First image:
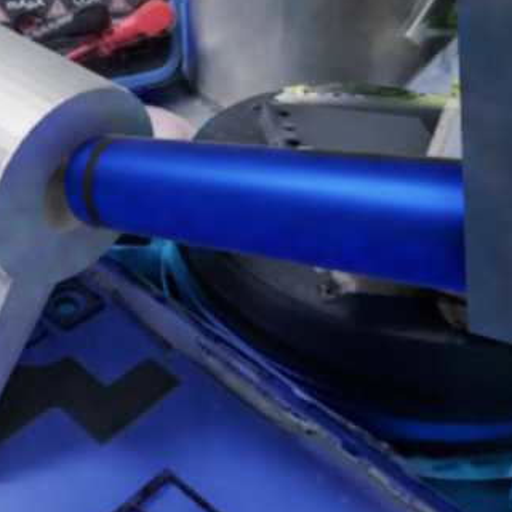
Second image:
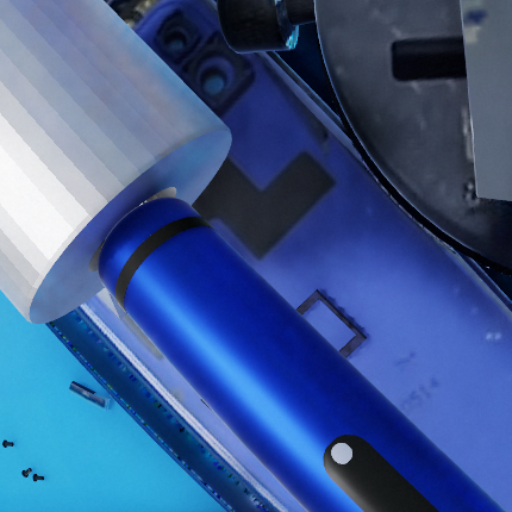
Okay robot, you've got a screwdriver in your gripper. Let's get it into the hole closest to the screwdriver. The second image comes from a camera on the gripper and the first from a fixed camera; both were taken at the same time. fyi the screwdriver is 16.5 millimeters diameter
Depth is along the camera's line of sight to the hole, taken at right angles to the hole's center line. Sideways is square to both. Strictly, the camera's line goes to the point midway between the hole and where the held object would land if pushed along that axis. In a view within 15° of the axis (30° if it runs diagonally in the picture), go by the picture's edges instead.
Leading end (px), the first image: (91, 179)
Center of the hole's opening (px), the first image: (78, 189)
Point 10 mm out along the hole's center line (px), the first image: (116, 214)
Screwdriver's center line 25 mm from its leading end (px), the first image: (206, 193)
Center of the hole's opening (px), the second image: (132, 229)
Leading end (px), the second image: (140, 237)
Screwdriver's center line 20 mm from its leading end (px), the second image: (230, 335)
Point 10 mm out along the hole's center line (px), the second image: (179, 279)
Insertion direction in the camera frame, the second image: [-0.70, -0.72, -0.03]
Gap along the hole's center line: 2.2 mm
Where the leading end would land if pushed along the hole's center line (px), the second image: (129, 226)
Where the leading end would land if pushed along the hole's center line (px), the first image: (83, 174)
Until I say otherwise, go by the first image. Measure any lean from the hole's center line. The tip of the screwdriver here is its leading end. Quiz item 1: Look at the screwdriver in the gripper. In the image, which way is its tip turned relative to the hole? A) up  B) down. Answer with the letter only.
B
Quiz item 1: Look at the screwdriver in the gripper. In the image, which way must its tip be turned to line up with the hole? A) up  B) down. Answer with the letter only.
A
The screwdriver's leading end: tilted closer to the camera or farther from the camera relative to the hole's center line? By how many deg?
9 degrees farther
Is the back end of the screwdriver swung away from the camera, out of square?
No
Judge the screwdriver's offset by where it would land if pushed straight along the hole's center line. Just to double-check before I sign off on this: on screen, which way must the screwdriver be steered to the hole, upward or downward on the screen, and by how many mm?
Downward, 2.7 mm
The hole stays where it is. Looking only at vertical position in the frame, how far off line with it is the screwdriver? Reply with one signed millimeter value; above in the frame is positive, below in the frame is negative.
+2.7 mm
